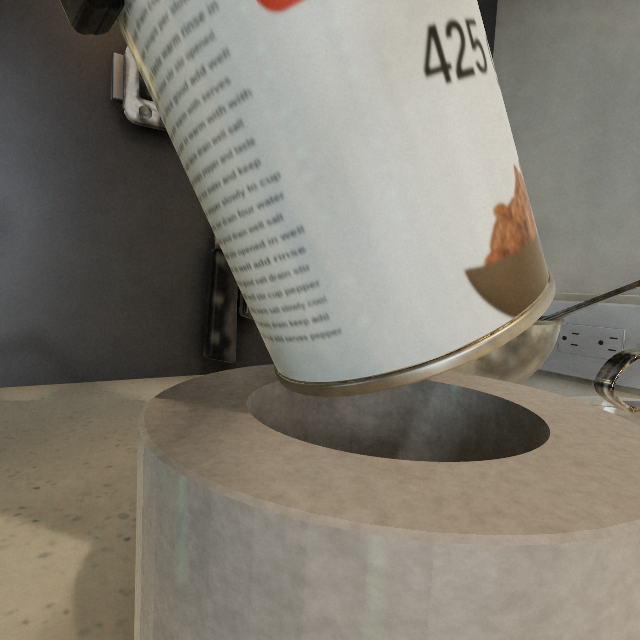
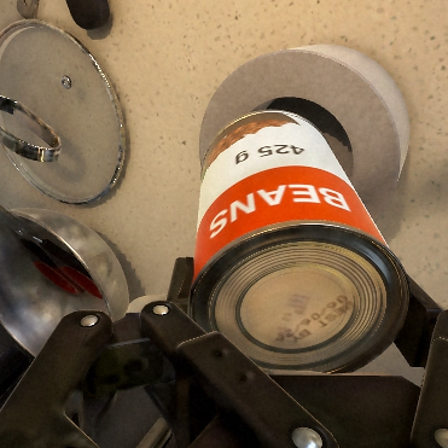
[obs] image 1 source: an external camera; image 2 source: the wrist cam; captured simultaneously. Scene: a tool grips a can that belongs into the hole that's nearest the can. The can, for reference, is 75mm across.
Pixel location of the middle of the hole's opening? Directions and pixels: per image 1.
(390,404)
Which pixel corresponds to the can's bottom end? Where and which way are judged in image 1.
(403,321)
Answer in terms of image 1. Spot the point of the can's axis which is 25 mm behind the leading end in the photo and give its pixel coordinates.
(372,235)
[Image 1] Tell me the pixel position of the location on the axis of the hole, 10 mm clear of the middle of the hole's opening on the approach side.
(392,367)
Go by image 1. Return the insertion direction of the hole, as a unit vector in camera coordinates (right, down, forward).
[-0.05, 1.00, 0.08]
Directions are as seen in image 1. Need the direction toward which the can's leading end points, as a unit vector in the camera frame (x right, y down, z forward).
[0.37, 0.89, 0.25]
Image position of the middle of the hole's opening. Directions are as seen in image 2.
(288,162)
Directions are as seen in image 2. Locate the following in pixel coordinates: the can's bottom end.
(267,175)
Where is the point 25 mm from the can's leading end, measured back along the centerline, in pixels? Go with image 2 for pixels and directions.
(271,196)
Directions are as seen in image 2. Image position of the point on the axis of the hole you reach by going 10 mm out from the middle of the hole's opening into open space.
(283,167)
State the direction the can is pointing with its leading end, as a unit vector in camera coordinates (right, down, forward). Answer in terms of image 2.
[-0.01, -0.55, 0.84]
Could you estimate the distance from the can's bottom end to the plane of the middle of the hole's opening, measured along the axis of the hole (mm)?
21.9
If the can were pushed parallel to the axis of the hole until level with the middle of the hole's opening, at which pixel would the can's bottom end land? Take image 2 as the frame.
(279,164)
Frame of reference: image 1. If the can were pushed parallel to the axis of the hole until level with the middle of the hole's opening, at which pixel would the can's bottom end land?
(398,399)
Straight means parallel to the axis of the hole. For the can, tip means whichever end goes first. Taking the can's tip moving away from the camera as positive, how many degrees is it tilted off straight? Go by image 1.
16°
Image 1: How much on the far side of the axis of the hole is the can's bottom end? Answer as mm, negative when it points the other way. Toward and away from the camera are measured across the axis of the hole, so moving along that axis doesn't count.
5.3
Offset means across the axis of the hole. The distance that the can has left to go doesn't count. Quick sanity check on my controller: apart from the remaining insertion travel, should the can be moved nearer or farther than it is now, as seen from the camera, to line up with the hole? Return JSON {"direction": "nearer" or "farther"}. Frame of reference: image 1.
{"direction": "nearer"}
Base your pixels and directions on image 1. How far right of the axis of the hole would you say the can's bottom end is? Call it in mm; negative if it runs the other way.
2.2
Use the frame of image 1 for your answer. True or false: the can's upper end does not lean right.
true
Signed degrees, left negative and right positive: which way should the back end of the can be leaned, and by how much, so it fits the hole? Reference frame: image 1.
+22°
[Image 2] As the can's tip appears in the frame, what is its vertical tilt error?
Tip tilted up
